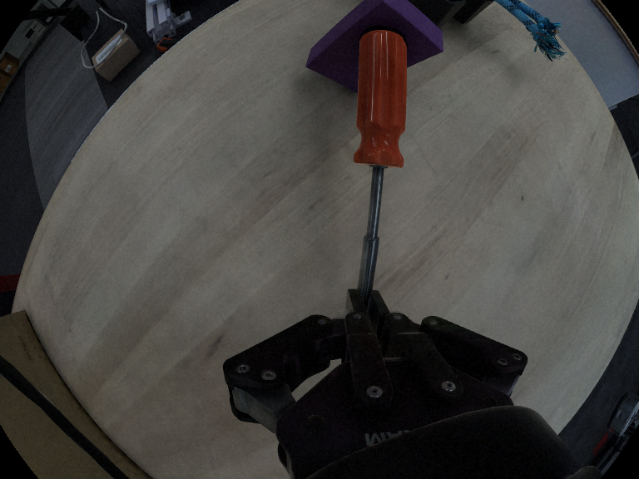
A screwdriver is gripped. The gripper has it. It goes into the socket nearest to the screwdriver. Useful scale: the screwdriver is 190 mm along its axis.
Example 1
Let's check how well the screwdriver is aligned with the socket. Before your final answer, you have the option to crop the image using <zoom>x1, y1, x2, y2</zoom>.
<zoom>230, 0, 510, 280</zoom>
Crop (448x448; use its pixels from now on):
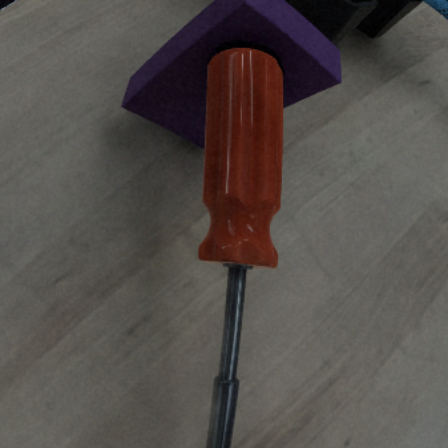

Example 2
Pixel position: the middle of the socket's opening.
(245, 67)

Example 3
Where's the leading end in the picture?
(245, 61)

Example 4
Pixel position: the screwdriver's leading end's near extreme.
(248, 45)

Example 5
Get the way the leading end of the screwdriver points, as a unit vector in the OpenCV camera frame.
[0.06, -0.96, -0.26]

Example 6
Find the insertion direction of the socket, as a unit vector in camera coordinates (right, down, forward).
[0.20, -0.98, 0.00]

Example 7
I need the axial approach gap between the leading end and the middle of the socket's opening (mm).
4.2 mm

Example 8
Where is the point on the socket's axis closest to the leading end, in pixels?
(244, 74)

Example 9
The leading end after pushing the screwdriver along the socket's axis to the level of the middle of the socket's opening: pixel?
(246, 54)

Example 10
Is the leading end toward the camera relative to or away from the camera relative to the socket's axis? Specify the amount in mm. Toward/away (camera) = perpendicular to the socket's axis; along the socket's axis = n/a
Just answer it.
Toward, 7.8 mm

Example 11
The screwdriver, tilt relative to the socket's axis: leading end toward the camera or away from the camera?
Toward

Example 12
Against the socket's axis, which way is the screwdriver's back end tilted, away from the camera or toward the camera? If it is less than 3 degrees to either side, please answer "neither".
Away

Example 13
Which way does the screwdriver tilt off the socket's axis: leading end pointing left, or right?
Left

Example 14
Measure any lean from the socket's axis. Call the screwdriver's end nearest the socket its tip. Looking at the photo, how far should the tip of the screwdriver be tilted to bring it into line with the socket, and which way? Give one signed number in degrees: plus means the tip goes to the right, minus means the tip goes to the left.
6°
